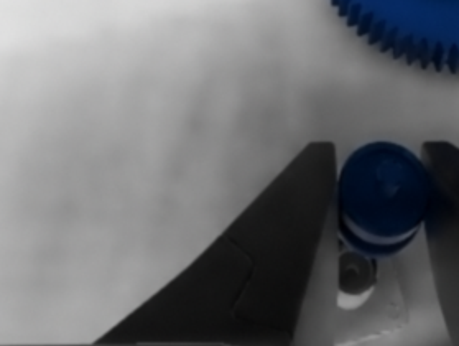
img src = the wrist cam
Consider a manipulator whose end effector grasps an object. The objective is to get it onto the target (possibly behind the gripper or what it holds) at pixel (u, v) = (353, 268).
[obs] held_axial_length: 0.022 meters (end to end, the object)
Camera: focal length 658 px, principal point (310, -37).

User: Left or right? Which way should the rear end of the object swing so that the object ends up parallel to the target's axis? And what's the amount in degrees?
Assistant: 0°
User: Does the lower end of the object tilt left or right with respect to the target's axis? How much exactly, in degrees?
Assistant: 0°
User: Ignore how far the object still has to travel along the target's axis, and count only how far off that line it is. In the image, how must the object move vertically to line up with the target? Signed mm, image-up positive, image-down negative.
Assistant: -8.3 mm
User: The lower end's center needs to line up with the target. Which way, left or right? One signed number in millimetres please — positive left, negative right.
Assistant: 3.9
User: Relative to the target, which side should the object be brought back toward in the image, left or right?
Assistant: Left
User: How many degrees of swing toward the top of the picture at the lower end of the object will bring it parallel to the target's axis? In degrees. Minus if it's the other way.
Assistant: -1
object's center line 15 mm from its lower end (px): (385, 187)
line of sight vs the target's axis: 10°
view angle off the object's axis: 14°
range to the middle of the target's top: 11.6 cm
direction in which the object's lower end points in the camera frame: [-0.01, 0.54, 0.84]
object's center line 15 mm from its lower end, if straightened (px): (384, 184)
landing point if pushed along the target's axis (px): (374, 214)
